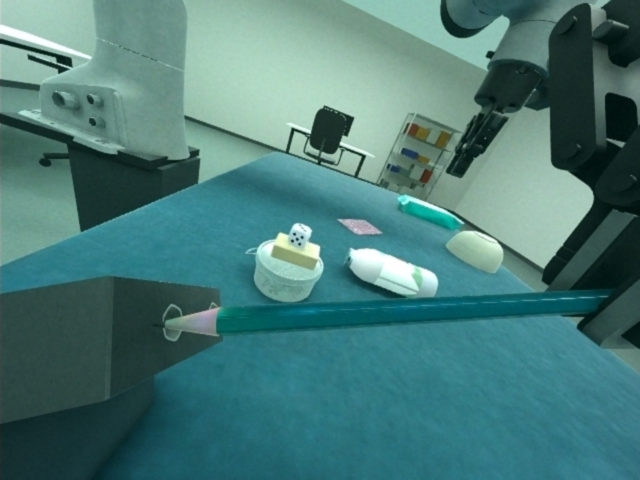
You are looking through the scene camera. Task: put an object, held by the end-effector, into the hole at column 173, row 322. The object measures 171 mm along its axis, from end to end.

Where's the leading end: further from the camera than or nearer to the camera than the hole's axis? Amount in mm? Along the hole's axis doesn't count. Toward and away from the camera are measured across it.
10.7 mm nearer
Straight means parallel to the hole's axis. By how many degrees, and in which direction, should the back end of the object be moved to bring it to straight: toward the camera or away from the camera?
4°, toward the camera
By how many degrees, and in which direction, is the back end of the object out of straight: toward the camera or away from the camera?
4°, away from the camera
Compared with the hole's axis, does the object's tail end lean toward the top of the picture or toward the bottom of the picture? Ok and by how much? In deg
8 deg down
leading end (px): (153, 324)
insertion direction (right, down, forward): [-0.98, 0.16, -0.10]
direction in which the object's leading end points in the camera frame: [-0.99, 0.01, -0.13]
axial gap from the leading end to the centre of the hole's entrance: 1.2 mm
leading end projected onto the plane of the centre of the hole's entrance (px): (148, 325)
